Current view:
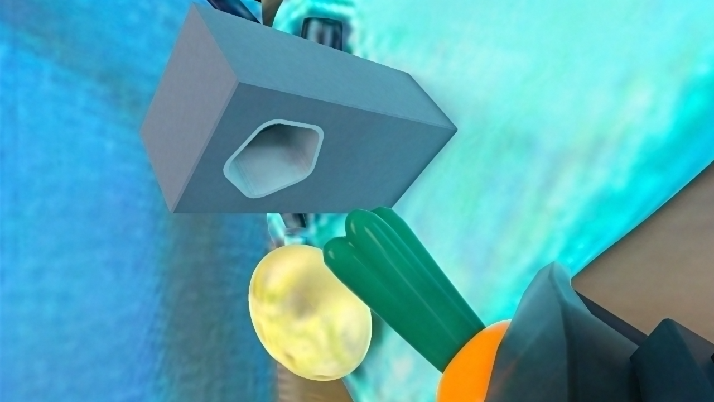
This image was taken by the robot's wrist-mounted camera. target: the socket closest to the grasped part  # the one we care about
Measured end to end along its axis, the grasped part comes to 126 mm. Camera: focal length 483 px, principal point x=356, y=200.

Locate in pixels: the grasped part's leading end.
x=350, y=231

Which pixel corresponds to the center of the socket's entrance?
x=276, y=160

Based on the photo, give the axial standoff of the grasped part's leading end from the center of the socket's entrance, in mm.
24

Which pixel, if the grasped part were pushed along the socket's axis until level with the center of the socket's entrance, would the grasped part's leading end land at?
x=300, y=149

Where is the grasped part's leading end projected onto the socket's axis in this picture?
x=324, y=244

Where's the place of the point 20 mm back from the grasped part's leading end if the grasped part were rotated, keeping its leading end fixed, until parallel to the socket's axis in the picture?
x=403, y=317

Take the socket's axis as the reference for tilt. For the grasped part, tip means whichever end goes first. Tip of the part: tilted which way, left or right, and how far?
12° to the left

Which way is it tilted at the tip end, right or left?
left

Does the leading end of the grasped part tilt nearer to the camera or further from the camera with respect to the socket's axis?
Further

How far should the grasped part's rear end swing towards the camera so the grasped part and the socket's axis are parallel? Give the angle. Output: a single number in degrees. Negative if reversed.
-2

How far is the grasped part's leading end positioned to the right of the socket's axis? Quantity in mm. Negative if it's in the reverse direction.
6

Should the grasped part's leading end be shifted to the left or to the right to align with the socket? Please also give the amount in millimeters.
6 mm left
